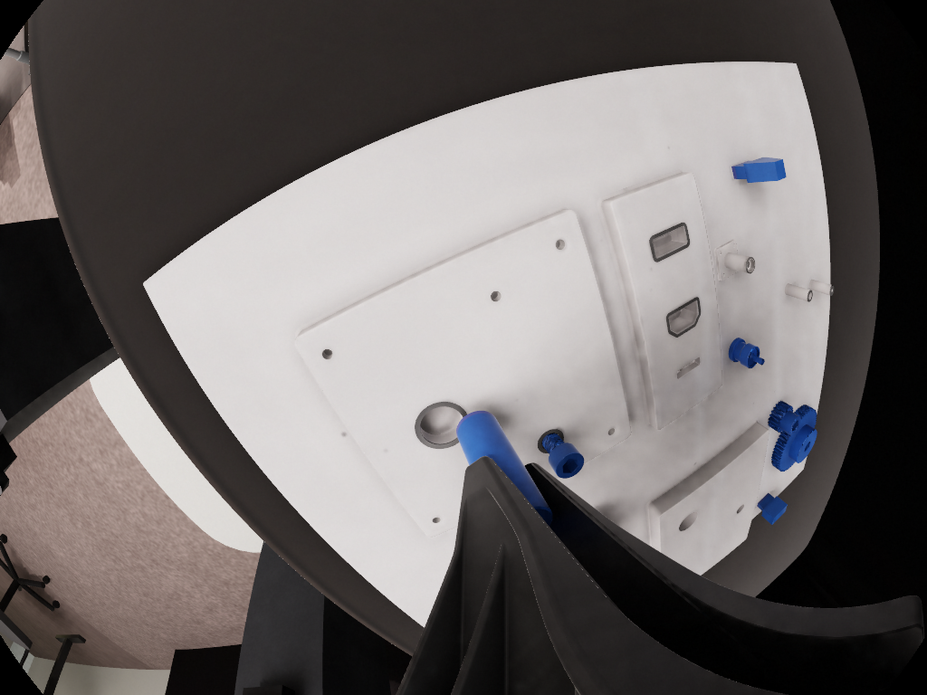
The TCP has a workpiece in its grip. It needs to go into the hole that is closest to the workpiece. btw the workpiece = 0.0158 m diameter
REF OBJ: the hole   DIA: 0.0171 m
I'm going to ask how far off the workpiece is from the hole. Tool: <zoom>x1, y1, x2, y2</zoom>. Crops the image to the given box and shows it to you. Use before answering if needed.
<zoom>380, 350, 550, 520</zoom>
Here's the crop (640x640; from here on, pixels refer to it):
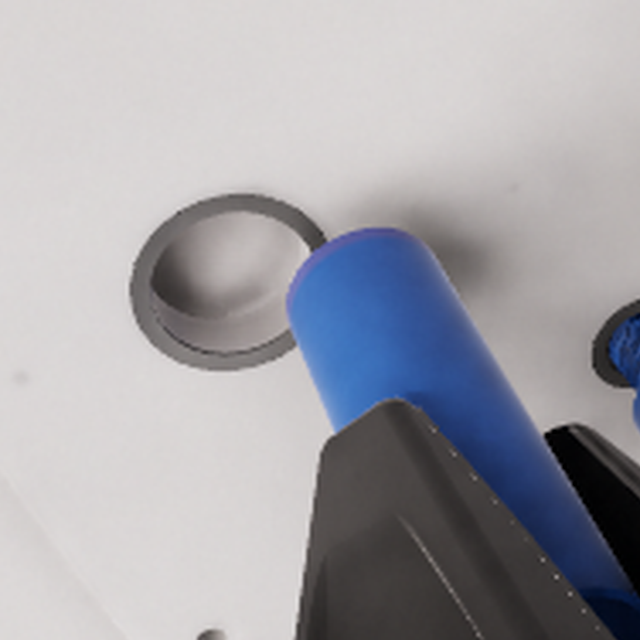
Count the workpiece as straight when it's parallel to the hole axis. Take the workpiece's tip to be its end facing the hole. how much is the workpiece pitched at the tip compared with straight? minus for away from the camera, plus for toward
+5°
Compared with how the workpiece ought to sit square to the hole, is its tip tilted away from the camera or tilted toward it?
Toward it
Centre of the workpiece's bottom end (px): [362, 291]
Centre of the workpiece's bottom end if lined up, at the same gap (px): [245, 322]
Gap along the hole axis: 7 mm
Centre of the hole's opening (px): [233, 286]
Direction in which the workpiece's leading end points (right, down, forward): [-0.25, -0.39, 0.88]
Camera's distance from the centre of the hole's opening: 14.5 cm
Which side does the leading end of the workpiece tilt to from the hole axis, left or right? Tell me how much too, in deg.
Left, 1 degree
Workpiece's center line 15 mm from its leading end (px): [409, 385]
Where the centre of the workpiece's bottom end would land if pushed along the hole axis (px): [345, 256]
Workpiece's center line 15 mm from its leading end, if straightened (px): [403, 376]
